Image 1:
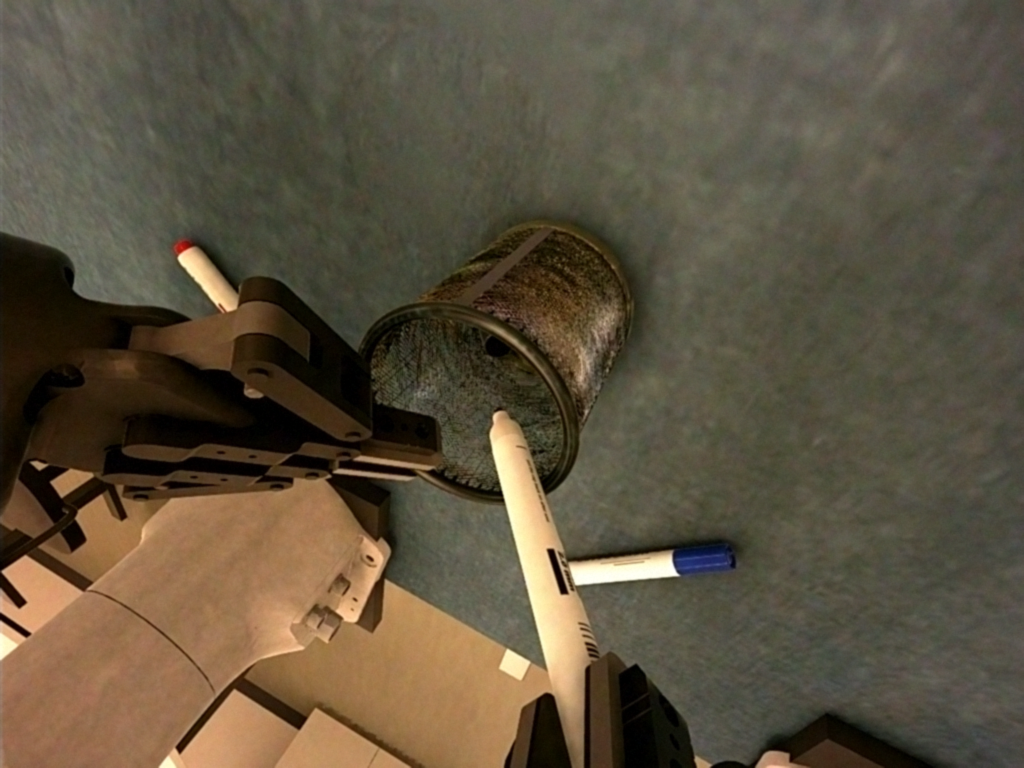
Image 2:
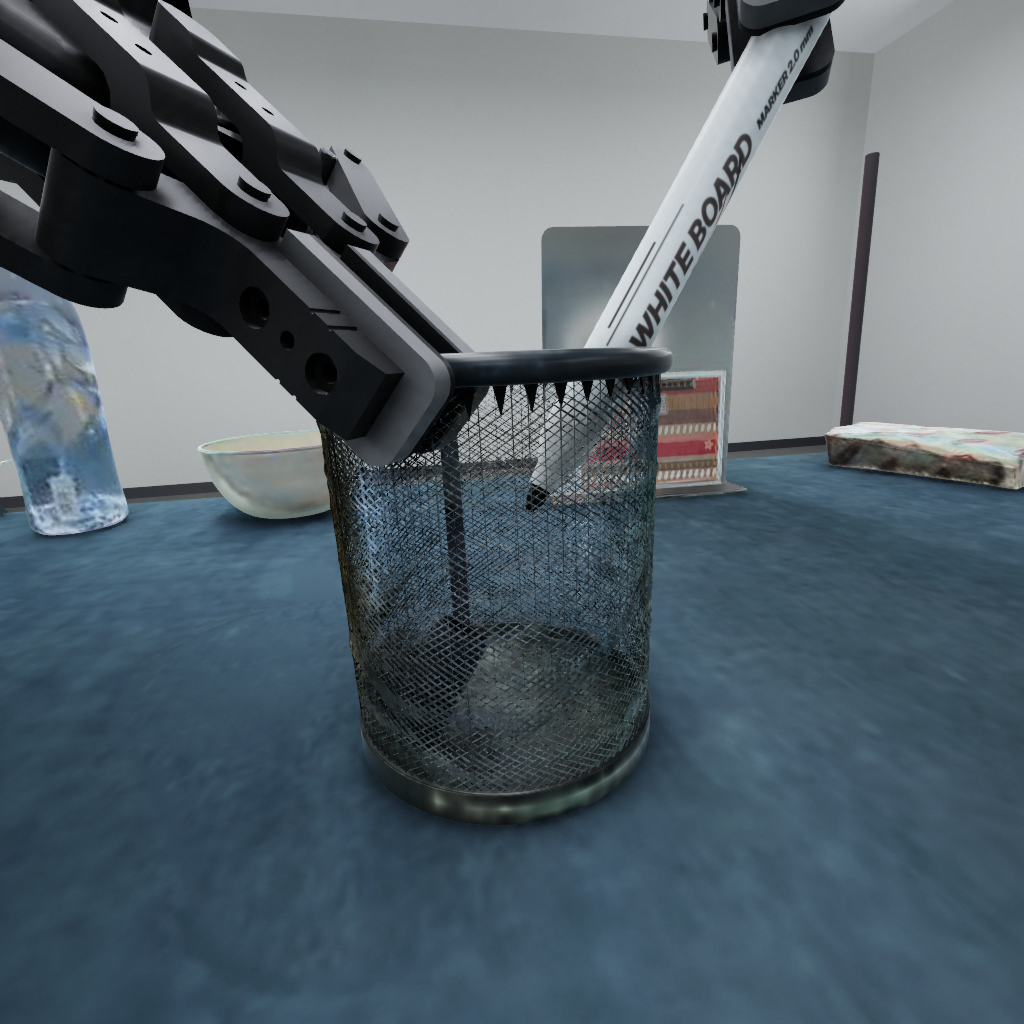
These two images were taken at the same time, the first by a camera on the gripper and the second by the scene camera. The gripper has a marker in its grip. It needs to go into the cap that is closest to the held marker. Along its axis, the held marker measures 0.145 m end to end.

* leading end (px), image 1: (498, 408)
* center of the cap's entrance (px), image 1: (498, 345)
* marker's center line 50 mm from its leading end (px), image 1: (522, 490)
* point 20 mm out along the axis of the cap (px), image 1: (506, 368)
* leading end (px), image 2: (528, 511)
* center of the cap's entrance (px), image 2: (464, 629)
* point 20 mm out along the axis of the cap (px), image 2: (502, 560)
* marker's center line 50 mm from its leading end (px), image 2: (630, 322)
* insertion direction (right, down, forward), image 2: [-0.47, 0.88, 0.01]
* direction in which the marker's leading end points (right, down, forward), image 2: [-0.48, 0.88, -0.02]
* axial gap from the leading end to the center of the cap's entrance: 34 mm
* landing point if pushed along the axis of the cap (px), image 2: (458, 640)
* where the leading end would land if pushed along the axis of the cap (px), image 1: (487, 366)
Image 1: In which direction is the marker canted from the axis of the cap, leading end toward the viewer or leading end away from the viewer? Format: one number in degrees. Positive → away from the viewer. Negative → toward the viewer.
1
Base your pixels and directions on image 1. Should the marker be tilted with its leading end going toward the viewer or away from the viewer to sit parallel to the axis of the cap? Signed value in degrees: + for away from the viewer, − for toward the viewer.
-1
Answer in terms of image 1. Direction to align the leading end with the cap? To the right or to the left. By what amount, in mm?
right, 8 mm
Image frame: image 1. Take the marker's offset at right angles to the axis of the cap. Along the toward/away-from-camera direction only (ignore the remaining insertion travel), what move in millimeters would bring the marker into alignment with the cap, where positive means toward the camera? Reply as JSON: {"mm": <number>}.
{"mm": 9}
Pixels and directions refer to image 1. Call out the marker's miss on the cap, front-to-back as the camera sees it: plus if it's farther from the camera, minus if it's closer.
+9 mm
